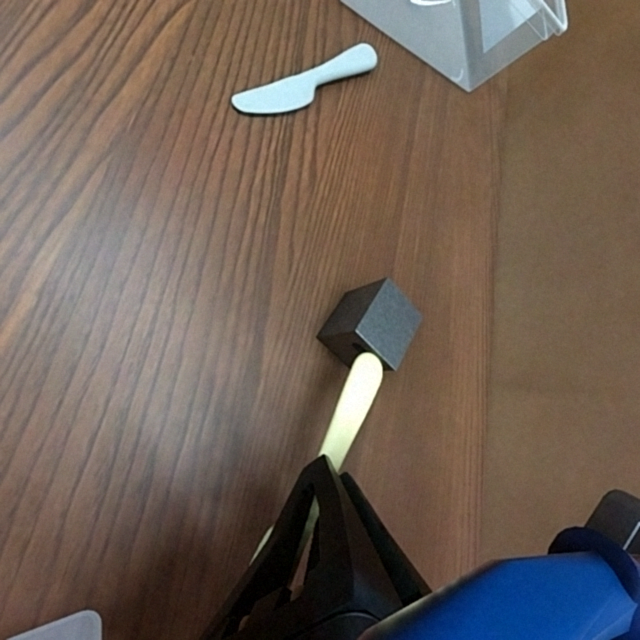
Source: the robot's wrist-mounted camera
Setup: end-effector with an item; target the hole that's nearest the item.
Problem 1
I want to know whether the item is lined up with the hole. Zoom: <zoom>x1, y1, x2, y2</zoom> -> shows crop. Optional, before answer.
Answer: <zoom>270, 290, 470, 490</zoom>
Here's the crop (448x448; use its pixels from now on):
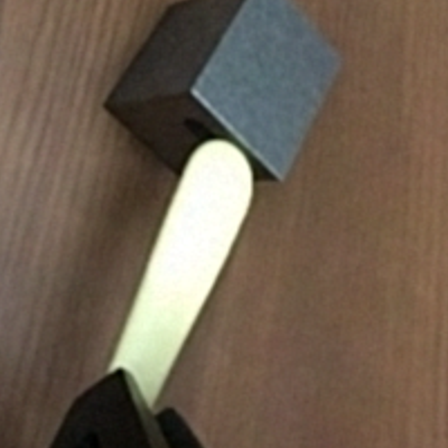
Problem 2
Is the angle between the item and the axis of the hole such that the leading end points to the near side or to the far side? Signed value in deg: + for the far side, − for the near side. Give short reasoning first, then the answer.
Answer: If it were straight, the item would be seen about 65° from end-on
It's seen about 57° from end-on
Its back end leans 65 - 57 = 8° to the near side, so its leading end points to the far side
Answer: +8
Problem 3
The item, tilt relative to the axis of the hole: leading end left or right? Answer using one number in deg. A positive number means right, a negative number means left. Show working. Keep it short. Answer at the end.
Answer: Leading end at (232,149)
50 mm back along its center line: (165,309)
If it were straight, that would be at (146,307)
The difference has a component of 16.2 px right
At about 4.17 px/mm, that's 16.2 / 4.17 = 3.9 mm
Its back end leans asin(3.9 / 50) = 4° that way, so its leading end points left
Answer: -4
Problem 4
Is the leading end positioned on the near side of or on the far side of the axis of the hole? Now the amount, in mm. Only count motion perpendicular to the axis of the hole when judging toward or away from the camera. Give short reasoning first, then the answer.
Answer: Leading end at (232,149), hole at (213,143)
Gap along the axis ≈ 0.2 mm
Pushed straight in, it lands at (233,149)
Its miss has a component of 4.7 px to the near side
Scale that way ≈ 1.47 px/mm
Offset = 4.7 / 1.47 = 3.2 mm
Answer: Near side, 3.2 mm
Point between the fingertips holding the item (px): (126,405)
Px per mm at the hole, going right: 3.5
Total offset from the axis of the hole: 6.6 mm
